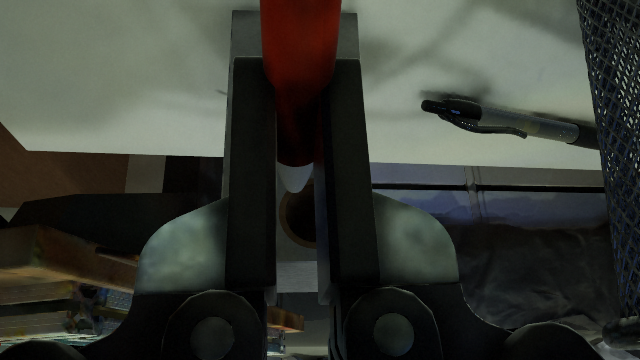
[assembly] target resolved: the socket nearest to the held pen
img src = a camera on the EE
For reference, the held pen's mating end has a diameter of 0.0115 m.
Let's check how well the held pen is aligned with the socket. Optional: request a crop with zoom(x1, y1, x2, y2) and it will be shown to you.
zoom(140, 50, 390, 300)
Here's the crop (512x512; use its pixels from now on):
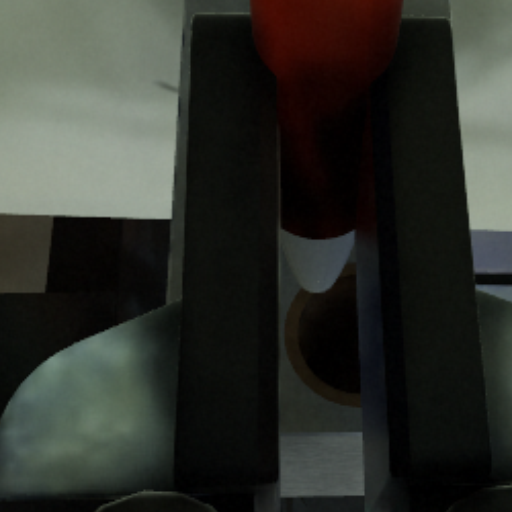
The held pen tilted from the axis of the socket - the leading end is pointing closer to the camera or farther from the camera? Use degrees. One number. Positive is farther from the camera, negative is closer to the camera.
-9
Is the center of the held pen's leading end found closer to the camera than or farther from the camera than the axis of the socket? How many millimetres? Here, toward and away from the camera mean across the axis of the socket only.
2.3 mm closer
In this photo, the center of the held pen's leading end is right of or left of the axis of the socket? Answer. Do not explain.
left
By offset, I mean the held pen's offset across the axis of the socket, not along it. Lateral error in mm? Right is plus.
-6.1 mm
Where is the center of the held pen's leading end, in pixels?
x=316, y=277
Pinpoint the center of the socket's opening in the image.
x=360, y=332
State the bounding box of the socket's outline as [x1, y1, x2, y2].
[297, 274, 422, 394]
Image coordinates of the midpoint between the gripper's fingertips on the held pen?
x=319, y=77
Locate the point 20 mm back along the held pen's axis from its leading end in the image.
x=319, y=168
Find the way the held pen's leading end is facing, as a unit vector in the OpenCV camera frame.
[-0.06, 0.52, 0.85]
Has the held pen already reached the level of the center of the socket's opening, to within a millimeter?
no
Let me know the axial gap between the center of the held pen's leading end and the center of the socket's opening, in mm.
23.8
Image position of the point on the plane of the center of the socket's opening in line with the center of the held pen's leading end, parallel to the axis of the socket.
x=313, y=344
